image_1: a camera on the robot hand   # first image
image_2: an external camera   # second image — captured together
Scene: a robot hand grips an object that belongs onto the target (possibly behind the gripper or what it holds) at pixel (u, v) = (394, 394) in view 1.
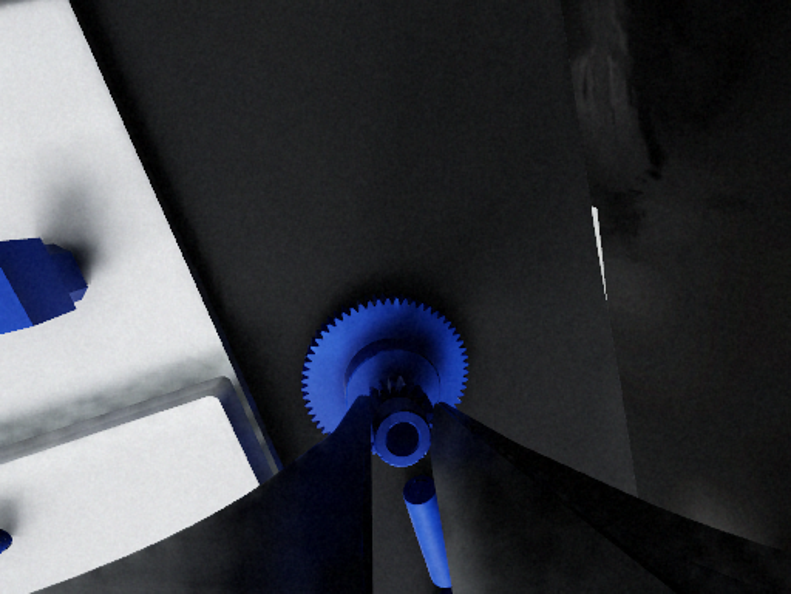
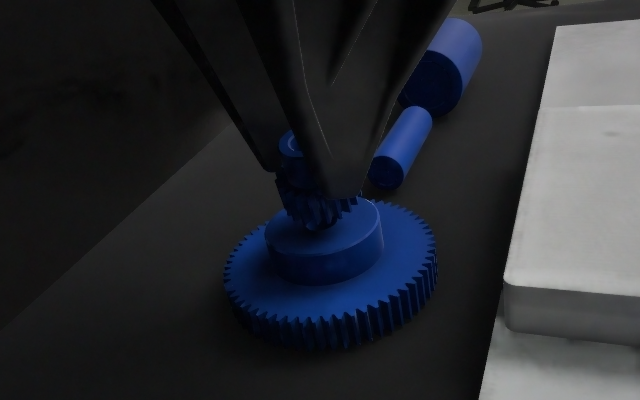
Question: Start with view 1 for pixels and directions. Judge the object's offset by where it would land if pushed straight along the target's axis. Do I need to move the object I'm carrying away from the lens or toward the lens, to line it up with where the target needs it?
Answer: I need to move it toward the lens.
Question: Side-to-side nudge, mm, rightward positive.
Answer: 2 mm
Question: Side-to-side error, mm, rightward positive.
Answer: -2 mm
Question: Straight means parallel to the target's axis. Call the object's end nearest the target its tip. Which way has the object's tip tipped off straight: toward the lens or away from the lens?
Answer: Away from the lens, by 12.6°.
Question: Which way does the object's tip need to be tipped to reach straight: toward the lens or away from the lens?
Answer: Toward the lens, by 12.6°.
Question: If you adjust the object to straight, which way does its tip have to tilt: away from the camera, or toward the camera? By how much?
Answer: Toward the camera, 12.6 degrees
